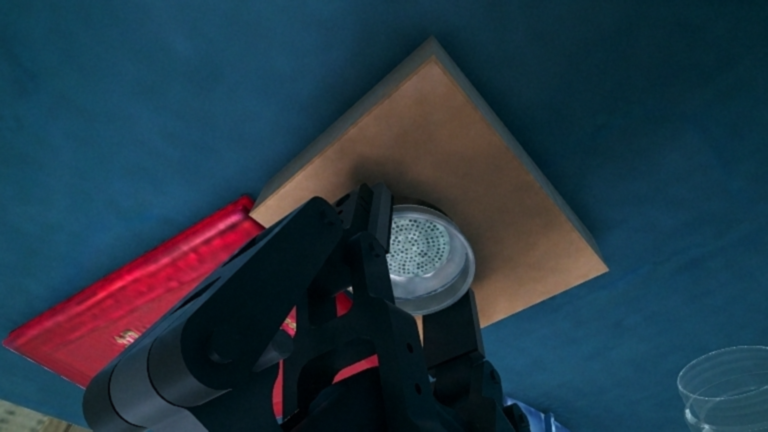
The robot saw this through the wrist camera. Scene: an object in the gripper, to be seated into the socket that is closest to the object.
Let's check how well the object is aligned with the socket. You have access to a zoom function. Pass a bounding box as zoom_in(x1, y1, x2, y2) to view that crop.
zoom_in(260, 150, 530, 420)
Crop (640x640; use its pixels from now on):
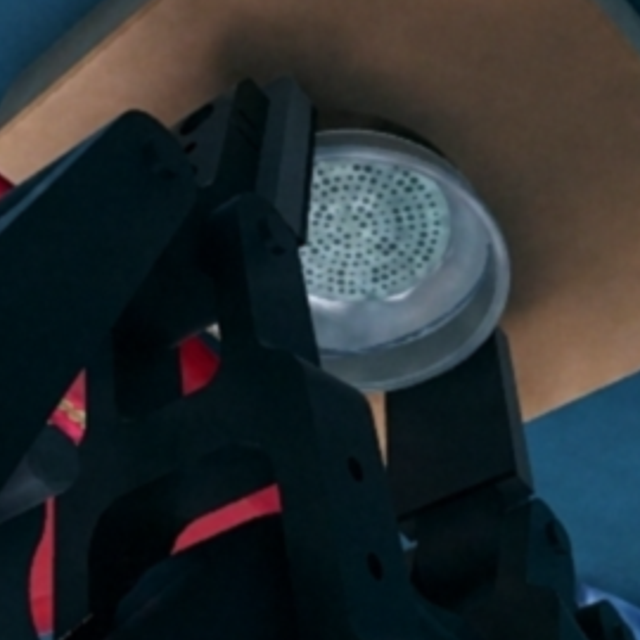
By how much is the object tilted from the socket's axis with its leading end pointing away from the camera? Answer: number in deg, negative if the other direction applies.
+4
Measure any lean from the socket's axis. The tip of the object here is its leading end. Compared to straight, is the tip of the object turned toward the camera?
No
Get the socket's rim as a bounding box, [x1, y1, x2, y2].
[182, 108, 475, 328]
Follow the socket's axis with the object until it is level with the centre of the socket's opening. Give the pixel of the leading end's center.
(351, 218)
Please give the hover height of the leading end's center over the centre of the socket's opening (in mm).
2.0 mm
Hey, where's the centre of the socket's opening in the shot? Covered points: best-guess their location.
(327, 228)
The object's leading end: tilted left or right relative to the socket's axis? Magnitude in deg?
0°
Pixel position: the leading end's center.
(350, 226)
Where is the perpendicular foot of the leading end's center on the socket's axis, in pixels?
(326, 236)
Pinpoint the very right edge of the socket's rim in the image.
(475, 237)
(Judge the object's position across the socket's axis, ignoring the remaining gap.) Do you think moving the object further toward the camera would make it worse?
Yes
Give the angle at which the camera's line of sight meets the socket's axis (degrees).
42°
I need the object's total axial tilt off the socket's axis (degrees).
4°
